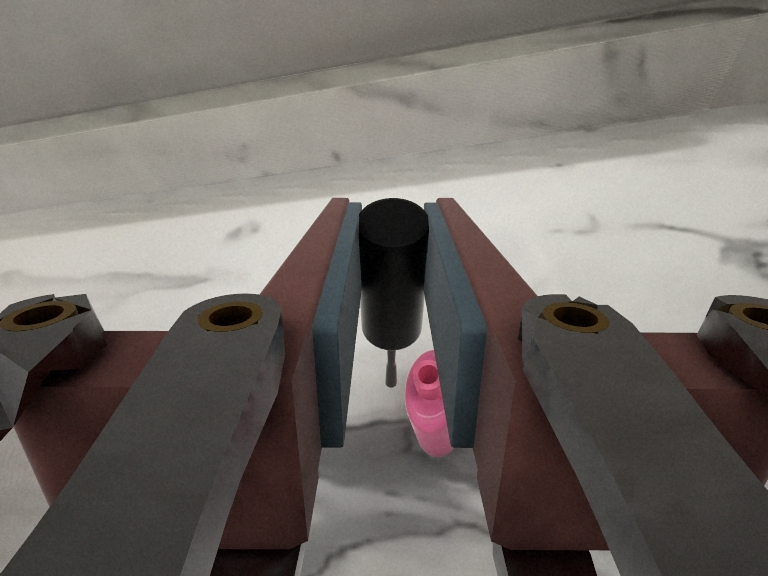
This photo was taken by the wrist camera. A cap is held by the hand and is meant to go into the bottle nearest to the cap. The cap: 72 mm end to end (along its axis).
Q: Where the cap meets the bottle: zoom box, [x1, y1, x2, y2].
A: [320, 330, 450, 460]
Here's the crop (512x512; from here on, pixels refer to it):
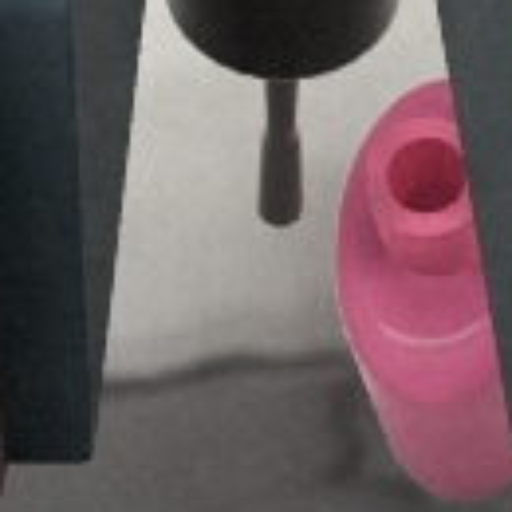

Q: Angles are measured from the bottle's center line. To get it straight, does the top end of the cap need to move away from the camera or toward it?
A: Toward

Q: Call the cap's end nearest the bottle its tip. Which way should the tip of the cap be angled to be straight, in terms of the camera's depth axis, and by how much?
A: Away from the camera, 3°

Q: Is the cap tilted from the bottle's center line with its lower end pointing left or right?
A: left

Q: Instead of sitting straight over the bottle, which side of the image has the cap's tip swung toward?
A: Left

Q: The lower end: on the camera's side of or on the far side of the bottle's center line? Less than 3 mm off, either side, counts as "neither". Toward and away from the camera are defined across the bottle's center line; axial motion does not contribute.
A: neither

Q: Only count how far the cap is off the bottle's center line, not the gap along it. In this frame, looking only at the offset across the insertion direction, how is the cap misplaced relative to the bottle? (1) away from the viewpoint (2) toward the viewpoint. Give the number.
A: 2

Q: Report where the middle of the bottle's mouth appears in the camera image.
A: x=426, y=175

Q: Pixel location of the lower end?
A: x=280, y=206

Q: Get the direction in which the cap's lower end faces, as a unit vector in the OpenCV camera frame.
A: [0.01, 0.63, 0.77]

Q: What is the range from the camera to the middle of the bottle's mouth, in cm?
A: 16.2 cm

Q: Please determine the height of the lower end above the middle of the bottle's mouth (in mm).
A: 8.0

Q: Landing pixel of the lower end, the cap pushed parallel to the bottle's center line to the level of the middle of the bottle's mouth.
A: x=295, y=239
